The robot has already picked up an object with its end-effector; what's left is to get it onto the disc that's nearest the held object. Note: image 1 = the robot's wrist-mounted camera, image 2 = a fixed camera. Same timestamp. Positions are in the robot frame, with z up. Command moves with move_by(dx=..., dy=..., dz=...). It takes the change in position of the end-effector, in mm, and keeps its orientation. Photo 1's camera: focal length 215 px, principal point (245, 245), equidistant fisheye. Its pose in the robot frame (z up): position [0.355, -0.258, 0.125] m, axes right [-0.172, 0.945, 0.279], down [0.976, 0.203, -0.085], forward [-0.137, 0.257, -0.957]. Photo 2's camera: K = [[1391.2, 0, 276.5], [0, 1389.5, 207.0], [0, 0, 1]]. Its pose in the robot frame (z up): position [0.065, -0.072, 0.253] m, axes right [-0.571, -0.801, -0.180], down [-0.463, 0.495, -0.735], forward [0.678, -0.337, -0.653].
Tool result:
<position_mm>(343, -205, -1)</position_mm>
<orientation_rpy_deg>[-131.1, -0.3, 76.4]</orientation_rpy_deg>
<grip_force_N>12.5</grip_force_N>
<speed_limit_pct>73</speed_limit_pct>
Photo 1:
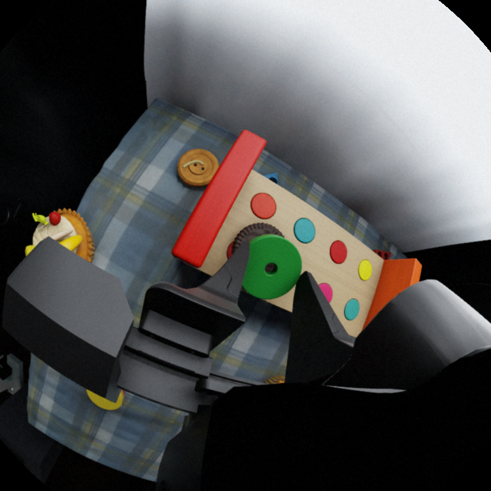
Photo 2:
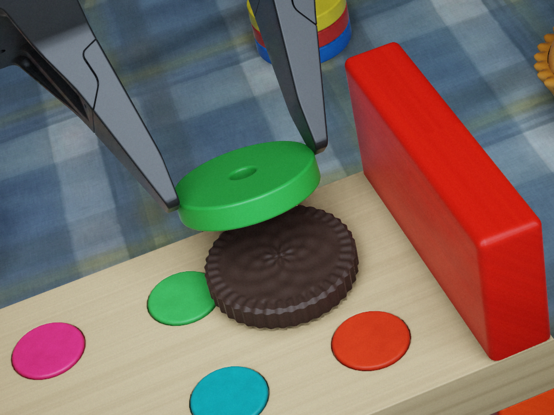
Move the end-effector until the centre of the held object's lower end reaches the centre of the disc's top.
move_by(dx=-10, dy=1, dz=-16)
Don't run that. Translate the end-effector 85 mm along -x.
move_by(dx=-85, dy=0, dz=0)
